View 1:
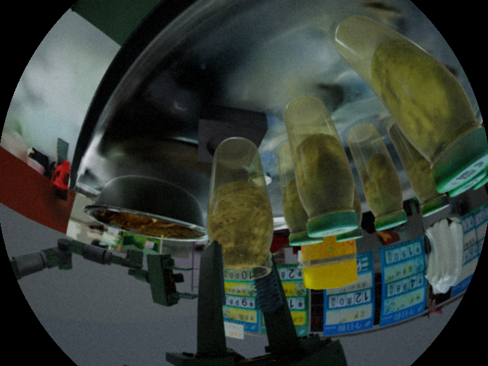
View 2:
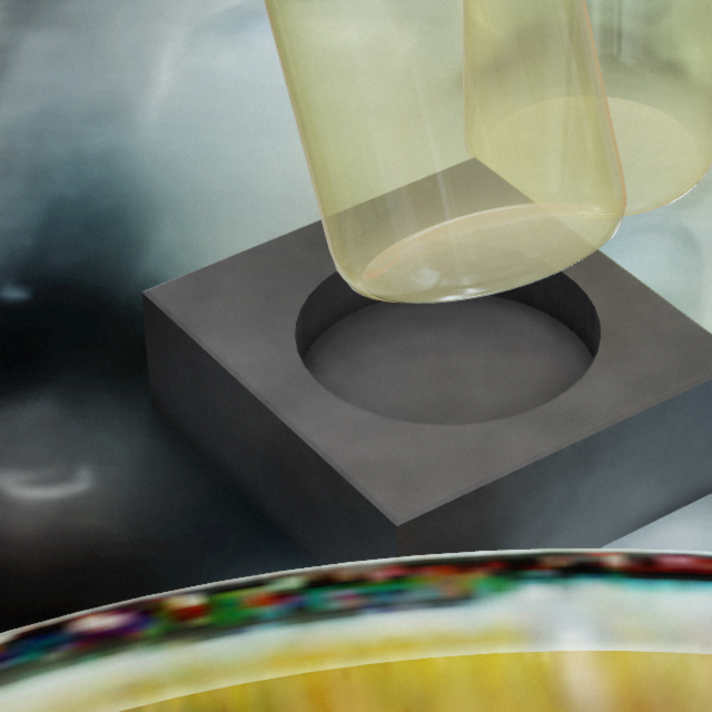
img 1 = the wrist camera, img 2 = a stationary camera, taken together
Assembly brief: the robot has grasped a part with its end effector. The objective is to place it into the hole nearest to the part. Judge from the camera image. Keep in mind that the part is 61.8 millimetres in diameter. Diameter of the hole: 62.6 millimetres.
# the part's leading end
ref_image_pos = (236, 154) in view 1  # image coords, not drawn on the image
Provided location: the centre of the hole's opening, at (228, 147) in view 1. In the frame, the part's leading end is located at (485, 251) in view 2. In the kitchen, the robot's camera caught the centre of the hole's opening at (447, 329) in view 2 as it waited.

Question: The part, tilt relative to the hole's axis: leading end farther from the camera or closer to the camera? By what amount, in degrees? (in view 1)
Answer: farther, 20°

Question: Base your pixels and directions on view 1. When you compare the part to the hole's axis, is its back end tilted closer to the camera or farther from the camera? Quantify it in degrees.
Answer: closer, 20°

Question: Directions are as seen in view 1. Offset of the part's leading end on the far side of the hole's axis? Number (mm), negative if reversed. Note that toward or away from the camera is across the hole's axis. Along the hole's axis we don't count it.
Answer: -1.5

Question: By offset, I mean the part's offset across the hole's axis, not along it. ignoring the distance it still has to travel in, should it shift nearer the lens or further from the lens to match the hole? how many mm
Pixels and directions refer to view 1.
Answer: further from the lens, 1.5 mm

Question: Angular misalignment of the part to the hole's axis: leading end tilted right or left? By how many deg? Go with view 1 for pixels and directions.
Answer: left, 1°
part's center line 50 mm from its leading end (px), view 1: (237, 178)
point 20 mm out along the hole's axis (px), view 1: (227, 159)
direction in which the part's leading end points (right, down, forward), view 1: [-0.06, -0.68, 0.73]
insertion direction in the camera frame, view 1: [-0.01, -0.89, 0.45]
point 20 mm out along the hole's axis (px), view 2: (447, 249)
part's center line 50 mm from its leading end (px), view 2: (429, 21)
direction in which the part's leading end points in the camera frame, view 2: [0.24, 0.91, 0.35]
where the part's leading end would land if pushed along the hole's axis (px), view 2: (485, 301)
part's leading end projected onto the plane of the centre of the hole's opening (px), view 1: (236, 147)
